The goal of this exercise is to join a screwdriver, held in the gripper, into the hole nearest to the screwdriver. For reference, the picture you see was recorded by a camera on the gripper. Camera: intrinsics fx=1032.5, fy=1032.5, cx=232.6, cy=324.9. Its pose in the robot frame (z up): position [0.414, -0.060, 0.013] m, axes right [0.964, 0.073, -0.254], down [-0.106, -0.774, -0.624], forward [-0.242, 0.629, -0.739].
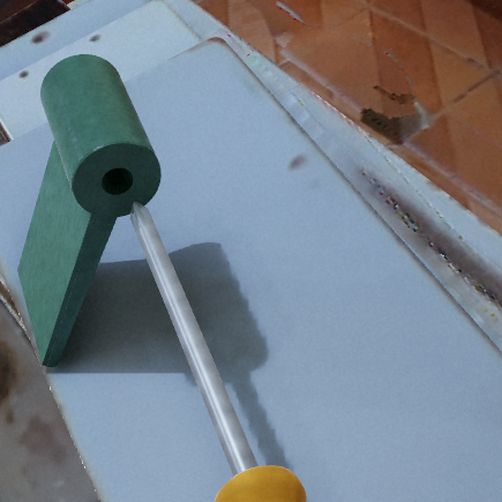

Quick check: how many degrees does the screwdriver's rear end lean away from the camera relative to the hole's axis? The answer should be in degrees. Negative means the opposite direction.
-1
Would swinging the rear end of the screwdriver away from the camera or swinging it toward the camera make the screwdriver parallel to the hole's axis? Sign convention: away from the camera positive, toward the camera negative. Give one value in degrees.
1
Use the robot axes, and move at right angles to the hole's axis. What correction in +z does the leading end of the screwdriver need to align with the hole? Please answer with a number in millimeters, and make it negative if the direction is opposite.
4.9
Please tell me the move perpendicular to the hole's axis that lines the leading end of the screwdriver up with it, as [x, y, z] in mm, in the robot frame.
[-1.6, -0.7, 4.9]
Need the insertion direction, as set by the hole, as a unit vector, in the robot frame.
[-0.39, 0.92, 0.00]
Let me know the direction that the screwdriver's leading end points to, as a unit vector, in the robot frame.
[-0.39, 0.92, -0.02]
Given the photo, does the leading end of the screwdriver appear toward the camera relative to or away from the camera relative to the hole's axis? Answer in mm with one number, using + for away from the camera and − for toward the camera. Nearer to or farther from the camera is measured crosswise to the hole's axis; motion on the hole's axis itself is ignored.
4.9
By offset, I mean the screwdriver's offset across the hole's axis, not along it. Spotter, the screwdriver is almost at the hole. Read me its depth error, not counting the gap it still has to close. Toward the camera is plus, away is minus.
-4.9 mm
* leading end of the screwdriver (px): x=134, y=202
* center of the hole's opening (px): x=117, y=181
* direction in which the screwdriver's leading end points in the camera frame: [-0.31, -0.66, 0.68]
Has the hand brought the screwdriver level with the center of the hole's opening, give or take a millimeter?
no
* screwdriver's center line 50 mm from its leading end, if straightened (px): x=193, y=346
